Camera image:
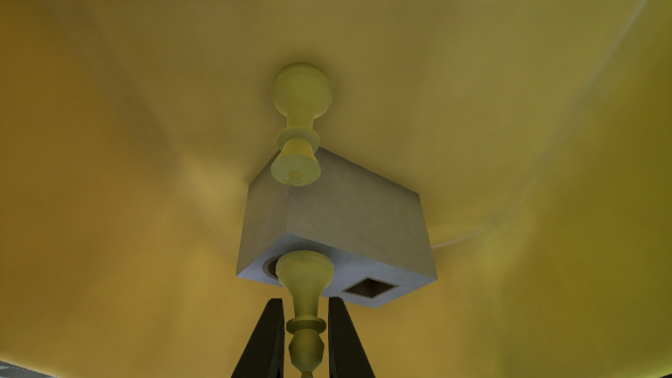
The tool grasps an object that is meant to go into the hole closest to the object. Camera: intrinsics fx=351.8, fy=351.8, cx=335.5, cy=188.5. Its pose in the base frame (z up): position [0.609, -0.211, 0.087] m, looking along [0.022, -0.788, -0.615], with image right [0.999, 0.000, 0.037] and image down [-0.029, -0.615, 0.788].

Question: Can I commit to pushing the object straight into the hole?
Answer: Not yet. Swing the object's tail end 7.0° further from the camera, pivoting on its leading end. Move the object 2.1 mm to the left and 8.2 mm further from the camera. Then slide it straight in.
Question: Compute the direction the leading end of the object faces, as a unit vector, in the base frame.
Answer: [-0.01, -0.12, -0.99]
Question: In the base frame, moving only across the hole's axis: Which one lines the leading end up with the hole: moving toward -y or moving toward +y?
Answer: -y
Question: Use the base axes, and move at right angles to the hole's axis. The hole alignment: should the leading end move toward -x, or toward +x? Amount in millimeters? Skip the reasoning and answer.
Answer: 2.8 mm -x
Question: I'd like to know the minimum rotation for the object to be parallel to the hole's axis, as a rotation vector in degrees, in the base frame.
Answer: [7, -1, 0]
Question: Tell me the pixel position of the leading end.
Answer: (305, 266)
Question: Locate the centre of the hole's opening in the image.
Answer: (298, 269)
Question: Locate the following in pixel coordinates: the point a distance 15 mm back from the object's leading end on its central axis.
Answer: (304, 316)
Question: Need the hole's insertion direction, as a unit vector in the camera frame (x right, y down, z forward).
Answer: [-0.04, -0.79, 0.61]
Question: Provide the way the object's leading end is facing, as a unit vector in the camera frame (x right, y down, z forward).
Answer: [-0.05, -0.71, 0.71]
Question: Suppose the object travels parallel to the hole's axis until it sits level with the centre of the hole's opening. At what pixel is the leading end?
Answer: (305, 257)
